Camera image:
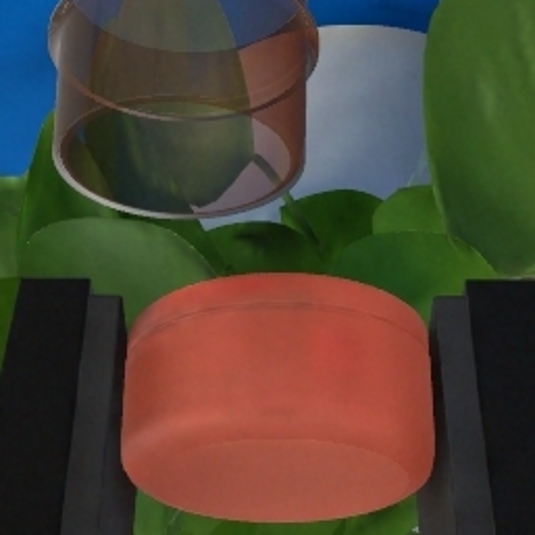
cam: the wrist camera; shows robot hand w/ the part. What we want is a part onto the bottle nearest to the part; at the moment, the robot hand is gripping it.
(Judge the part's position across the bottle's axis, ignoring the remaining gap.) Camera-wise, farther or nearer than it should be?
Farther
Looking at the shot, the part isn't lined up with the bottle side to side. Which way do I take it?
Left
